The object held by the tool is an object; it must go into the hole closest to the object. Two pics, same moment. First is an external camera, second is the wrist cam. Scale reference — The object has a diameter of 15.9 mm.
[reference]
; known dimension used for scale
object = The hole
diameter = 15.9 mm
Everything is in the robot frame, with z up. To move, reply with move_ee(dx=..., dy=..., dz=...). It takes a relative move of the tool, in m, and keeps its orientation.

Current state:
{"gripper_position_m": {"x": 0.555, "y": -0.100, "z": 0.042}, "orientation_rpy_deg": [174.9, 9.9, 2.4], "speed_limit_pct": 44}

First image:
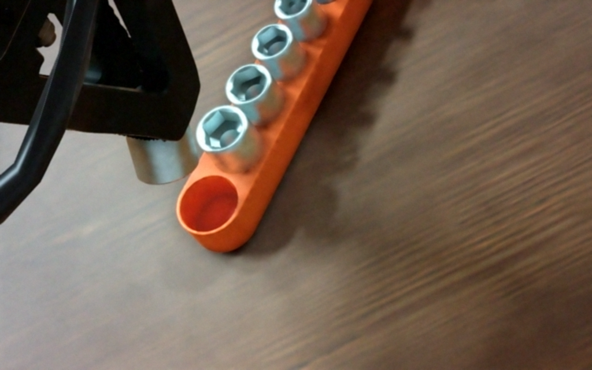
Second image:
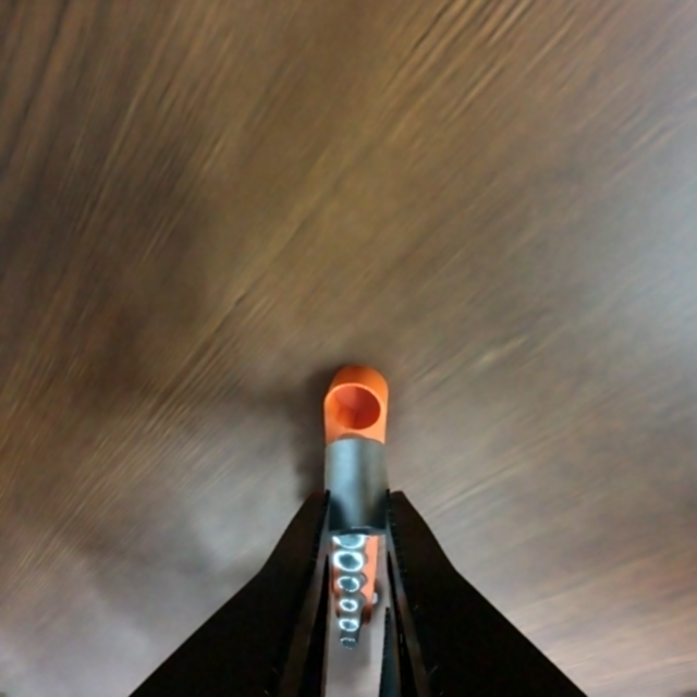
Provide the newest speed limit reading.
44%

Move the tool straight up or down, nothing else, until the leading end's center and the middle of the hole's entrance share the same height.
move_ee(dx=0.000, dy=0.000, dz=-0.018)
